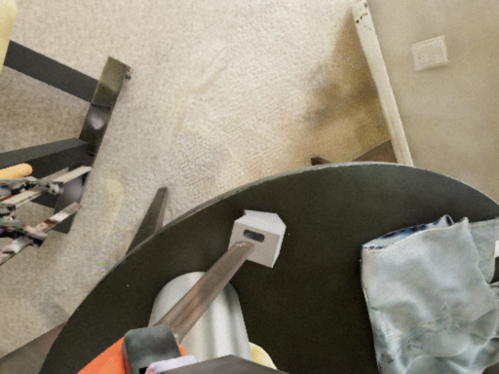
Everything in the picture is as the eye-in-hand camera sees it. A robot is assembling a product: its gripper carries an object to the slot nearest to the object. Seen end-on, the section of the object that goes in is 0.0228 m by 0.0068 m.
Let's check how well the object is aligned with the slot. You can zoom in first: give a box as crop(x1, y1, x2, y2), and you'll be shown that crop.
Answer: crop(200, 210, 300, 310)
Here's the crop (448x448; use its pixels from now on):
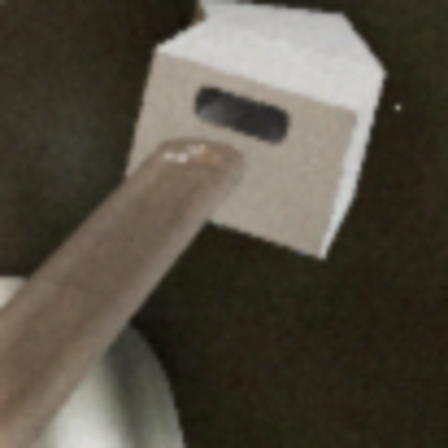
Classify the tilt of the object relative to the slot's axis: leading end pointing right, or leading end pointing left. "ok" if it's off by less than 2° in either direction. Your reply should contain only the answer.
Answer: ok
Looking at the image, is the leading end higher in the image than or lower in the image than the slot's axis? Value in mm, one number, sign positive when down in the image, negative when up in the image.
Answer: 9.2
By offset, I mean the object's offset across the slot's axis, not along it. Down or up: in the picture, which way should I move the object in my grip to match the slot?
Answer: up
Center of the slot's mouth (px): (241, 114)
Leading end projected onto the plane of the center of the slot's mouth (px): (213, 148)
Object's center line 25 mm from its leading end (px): (183, 180)
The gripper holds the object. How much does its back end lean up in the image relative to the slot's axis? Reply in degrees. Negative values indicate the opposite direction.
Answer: -1.1
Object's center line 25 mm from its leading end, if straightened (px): (182, 178)
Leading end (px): (211, 150)
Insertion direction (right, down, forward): [0.26, -0.05, 0.96]
